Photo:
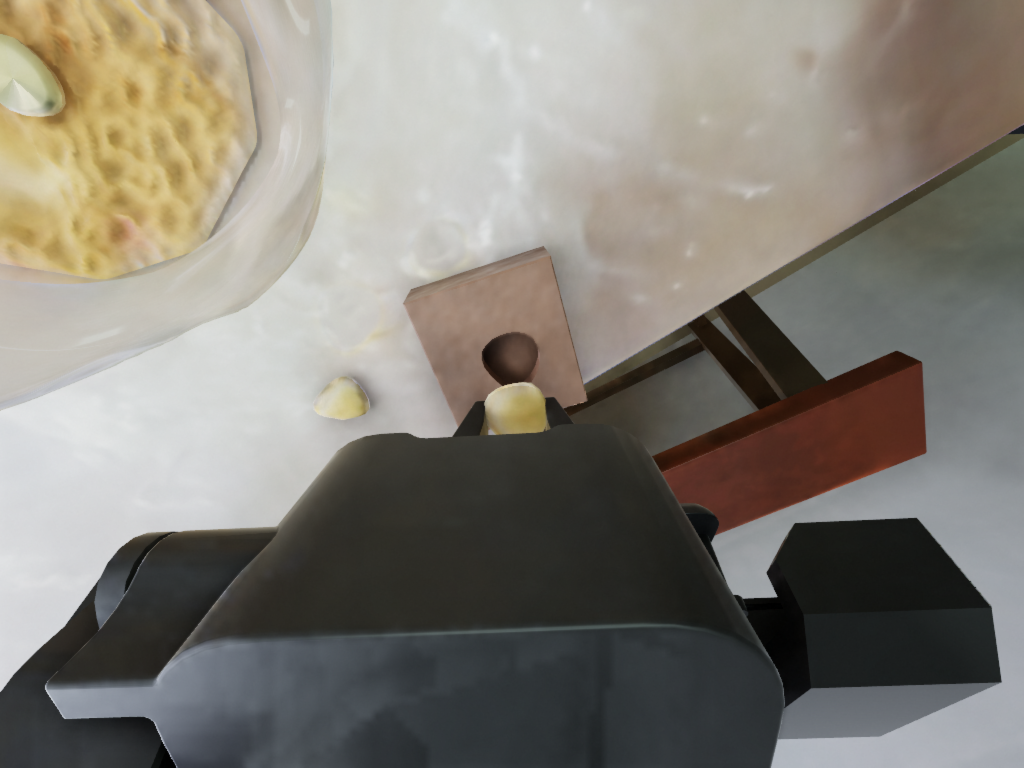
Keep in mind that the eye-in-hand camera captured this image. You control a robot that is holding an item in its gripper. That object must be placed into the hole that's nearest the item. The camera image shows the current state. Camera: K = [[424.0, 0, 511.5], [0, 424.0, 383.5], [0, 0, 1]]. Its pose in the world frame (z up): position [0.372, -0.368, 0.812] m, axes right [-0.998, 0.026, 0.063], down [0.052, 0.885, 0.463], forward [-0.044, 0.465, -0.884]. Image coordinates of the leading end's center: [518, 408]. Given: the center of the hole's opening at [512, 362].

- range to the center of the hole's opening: 19.7 cm
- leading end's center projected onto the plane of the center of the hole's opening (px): [513, 372]
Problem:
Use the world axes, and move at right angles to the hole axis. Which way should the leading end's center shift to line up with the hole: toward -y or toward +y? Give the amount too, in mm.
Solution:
5.2 mm -y
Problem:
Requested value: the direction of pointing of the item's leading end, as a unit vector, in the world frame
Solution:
[-0.05, -0.07, -1.00]
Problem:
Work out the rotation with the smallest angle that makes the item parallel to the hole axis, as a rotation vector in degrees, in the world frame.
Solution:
[4, -3, 0]
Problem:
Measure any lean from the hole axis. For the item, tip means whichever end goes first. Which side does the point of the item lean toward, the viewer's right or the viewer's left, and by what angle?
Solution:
The viewer's right, 4°
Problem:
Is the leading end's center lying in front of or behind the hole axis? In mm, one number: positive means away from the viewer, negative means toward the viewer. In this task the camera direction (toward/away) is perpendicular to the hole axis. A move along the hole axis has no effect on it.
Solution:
+5.1
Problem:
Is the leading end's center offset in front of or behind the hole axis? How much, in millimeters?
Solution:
5.1 mm behind
